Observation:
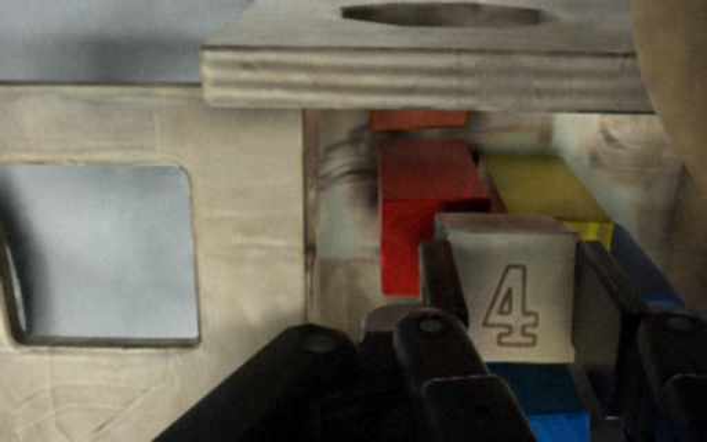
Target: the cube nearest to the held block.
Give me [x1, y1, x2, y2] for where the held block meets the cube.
[300, 42, 700, 442]
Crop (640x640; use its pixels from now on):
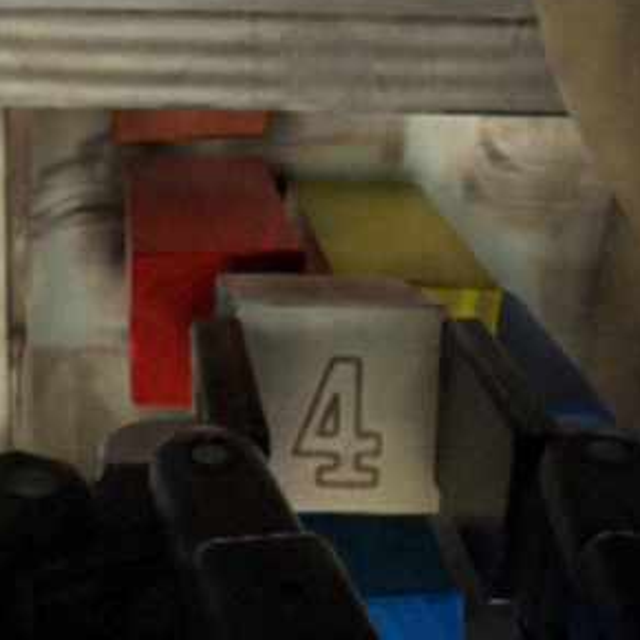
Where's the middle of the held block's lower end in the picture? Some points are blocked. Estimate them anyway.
(305, 366)
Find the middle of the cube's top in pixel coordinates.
(216, 332)
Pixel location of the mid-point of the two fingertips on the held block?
(330, 376)
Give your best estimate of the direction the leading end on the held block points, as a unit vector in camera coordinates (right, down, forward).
[0.02, -0.15, 0.99]
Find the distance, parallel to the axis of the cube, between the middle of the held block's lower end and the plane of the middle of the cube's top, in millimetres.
12.2 mm
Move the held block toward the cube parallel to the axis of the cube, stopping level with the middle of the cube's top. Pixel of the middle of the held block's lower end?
(294, 334)
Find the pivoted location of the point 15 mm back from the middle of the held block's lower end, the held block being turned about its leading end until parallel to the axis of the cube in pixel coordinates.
(320, 410)
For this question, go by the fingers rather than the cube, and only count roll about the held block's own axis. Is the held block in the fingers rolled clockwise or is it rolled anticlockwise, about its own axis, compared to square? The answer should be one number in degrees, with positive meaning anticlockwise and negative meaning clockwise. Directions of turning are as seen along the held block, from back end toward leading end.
-1.1
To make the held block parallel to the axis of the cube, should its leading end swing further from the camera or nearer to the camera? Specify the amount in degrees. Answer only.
Nearer, 13.3°
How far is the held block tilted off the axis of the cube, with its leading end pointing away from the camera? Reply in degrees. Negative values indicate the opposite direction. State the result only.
13.3
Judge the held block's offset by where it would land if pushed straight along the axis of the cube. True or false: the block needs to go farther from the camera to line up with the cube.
False
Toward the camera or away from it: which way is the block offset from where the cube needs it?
Away
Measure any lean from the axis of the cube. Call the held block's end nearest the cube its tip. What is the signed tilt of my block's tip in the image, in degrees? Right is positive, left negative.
-3.8°
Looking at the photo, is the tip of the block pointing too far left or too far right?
It's pointing too far left.
